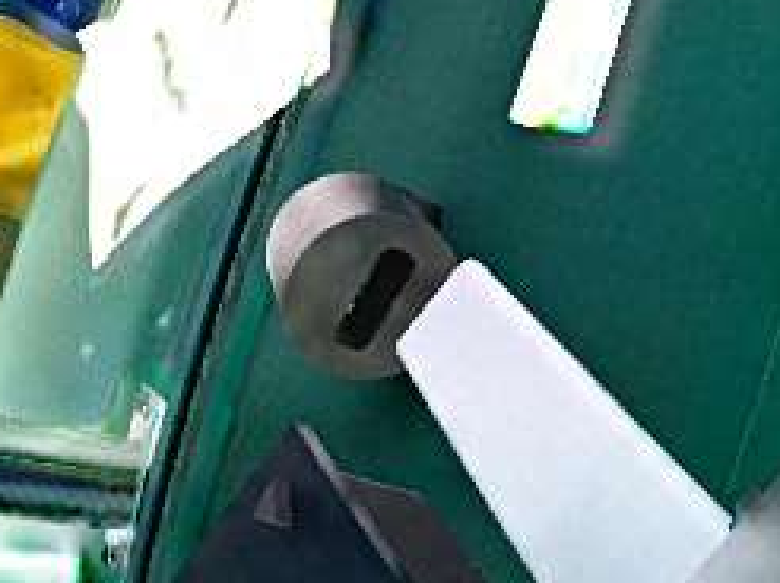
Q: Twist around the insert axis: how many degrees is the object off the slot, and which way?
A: 8.5°, clockwise
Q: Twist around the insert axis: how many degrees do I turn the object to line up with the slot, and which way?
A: 8.5°, counterclockwise
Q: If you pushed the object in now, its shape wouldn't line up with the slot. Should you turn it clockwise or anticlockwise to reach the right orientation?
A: Turn it anticlockwise.
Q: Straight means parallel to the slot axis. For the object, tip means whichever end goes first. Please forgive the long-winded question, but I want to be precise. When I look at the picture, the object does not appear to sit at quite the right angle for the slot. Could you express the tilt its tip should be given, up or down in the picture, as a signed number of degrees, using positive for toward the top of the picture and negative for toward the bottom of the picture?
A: +1.6°
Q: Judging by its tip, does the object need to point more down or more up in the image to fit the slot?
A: up
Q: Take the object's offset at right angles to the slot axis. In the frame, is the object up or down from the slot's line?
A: It's up from the line in the frame.
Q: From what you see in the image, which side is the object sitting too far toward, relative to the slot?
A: The right
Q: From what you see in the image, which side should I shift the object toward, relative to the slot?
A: The left
